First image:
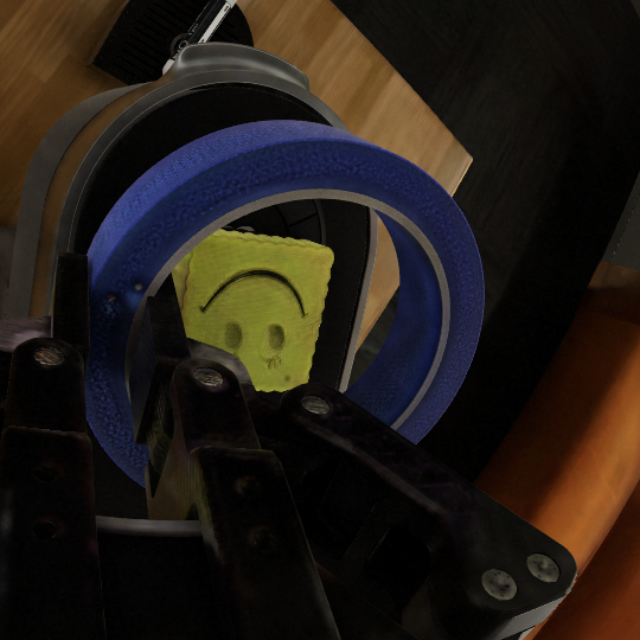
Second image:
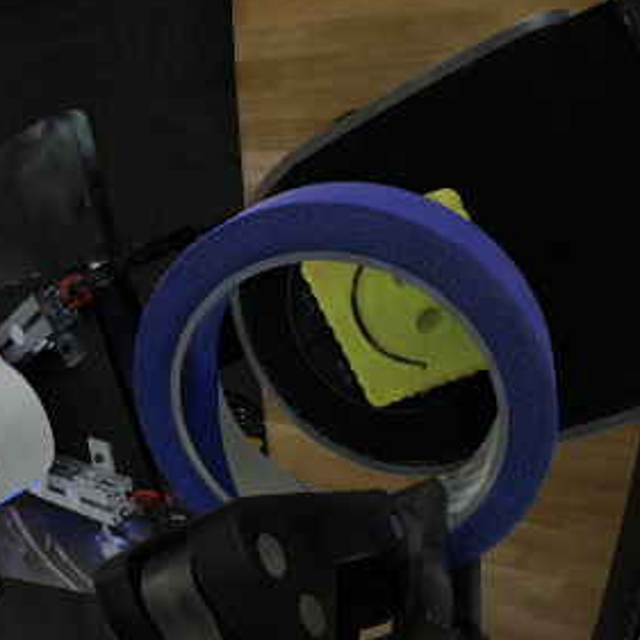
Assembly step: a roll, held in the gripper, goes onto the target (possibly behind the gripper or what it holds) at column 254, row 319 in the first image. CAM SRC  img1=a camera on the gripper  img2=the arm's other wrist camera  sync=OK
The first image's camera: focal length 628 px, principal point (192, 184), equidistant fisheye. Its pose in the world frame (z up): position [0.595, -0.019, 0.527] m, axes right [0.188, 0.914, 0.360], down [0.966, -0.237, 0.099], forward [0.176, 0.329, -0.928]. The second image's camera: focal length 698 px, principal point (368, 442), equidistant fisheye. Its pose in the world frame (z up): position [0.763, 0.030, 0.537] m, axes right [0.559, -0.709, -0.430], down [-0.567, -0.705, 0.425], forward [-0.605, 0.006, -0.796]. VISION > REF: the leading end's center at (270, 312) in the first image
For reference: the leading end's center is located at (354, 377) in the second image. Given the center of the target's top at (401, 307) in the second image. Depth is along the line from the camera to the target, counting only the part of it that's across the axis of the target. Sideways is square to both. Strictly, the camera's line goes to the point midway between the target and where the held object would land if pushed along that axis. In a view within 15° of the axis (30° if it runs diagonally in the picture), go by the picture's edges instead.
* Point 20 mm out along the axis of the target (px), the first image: (286, 339)
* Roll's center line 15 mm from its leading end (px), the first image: (287, 338)
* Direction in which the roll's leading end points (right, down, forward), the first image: [-0.17, -0.26, 0.95]
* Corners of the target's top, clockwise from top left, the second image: (295, 262), (435, 188), (518, 359), (372, 412)
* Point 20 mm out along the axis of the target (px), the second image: (371, 327)
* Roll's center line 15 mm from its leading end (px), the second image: (340, 403)
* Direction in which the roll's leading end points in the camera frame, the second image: [0.20, -0.50, 0.84]
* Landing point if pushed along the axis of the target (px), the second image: (391, 347)
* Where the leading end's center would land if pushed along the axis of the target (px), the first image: (232, 289)
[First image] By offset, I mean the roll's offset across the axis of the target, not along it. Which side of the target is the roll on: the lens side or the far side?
the lens side
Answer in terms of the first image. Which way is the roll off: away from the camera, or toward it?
toward
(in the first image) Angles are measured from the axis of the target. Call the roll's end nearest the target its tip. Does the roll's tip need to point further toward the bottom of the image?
Yes
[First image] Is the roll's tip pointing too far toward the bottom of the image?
No
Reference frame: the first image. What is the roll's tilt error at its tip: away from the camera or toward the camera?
The tip is off by 4° away from the camera.
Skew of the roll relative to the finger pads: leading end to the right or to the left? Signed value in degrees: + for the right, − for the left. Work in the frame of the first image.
0
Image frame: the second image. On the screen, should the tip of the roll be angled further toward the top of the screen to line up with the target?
No
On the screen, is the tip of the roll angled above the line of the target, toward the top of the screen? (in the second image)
Yes
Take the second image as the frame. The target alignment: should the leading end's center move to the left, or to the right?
Right
